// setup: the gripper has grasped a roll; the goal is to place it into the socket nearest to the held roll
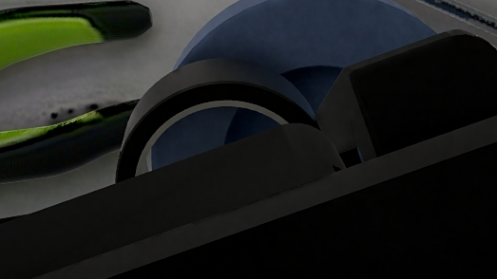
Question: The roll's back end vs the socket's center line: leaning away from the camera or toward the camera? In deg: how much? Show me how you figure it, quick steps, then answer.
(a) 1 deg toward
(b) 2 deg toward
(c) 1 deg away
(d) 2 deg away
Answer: If it were straight, the roll would be seen about 23° from end-on
It's seen about 25° from end-on
Its back end leans 25 - 23 = 2° away from the camera, so its leading end points toward the camera
Answer: d

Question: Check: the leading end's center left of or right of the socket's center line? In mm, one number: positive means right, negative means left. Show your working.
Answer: Leading end at (222,152), socket at (320,159)
Gap along the axis ≈ 6.5 mm
Pushed straight in, it lands at (223,142)
Its miss has a component of 94.8 px left
Scale that way ≈ 3.77 px/mm
Offset = 94.8 / 3.77 = 25.1 mm
Answer: -25.1

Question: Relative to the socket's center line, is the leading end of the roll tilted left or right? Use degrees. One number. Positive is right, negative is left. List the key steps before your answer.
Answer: Leading end at (222,152)
10 mm back along its center line: (224,170)
If it were straight, that would be at (221,169)
The difference has a component of 2.7 px right
At about 4.12 px/mm, that's 2.7 / 4.12 = 0.7 mm
Its back end leans asin(0.7 / 10) = 4° that way, so its leading end points left
Answer: -4

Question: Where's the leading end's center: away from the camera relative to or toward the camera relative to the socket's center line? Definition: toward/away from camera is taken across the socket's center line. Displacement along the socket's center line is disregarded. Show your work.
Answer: Leading end at (222,152), socket at (320,159)
Gap along the axis ≈ 6.5 mm
Pushed straight in, it lands at (223,142)
Its miss has a component of 25.2 px toward the camera
Scale that way ≈ 3.58 px/mm
Offset = 25.2 / 3.58 = 7.0 mm
Answer: Toward
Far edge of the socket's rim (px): (328,249)
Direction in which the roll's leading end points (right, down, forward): [-0.02, -0.19, 0.98]
